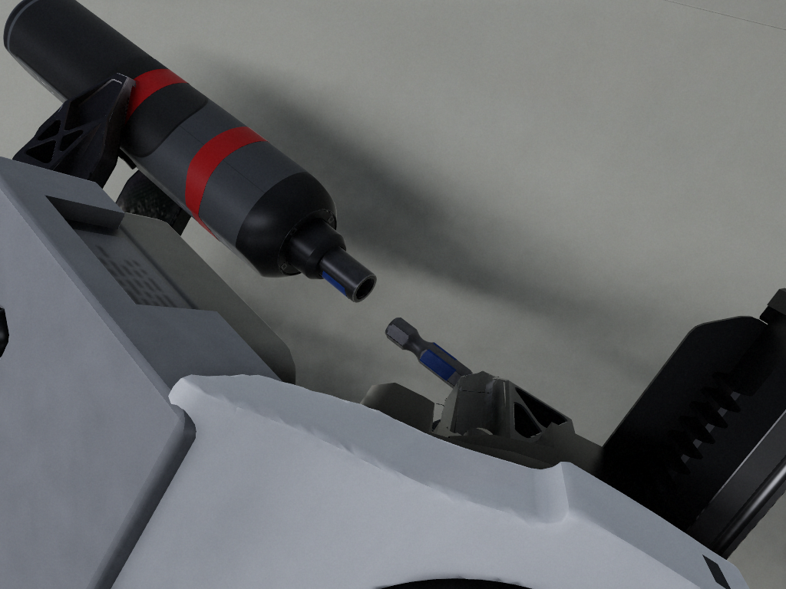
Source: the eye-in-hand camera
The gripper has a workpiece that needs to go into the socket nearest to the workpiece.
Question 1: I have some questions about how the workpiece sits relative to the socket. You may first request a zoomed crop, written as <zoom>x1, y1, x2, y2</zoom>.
<zoom>280, 240, 450, 410</zoom>
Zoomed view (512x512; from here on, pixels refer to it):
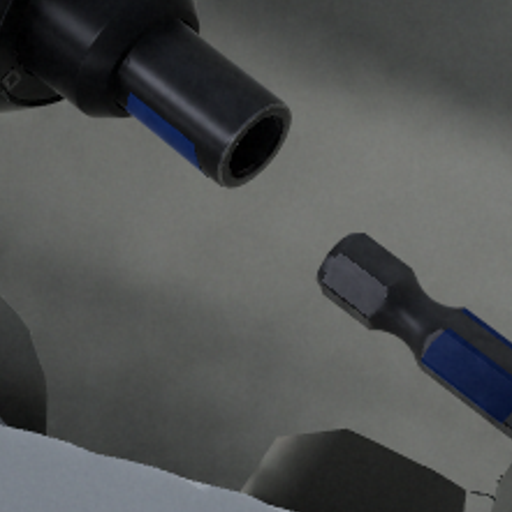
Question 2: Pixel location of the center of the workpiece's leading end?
(334, 256)
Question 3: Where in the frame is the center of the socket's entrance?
(256, 146)
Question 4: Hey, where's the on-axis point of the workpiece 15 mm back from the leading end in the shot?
(462, 353)
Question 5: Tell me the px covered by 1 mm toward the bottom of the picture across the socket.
10.3
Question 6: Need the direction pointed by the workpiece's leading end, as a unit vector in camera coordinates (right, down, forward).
[-0.77, -0.57, 0.28]
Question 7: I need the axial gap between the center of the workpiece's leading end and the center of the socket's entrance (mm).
15 mm
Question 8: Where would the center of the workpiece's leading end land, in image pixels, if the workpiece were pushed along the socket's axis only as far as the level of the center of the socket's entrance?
(222, 165)
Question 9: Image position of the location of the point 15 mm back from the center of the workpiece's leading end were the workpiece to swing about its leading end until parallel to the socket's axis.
(455, 355)
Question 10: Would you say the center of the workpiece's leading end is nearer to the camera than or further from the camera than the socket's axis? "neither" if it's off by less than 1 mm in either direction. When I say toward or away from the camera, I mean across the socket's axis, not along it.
nearer
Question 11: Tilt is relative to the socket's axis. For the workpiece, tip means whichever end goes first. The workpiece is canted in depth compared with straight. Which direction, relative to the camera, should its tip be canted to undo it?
Away from the camera
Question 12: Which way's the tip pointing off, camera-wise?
Toward the camera.
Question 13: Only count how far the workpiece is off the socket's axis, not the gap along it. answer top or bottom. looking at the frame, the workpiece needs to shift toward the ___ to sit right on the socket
top
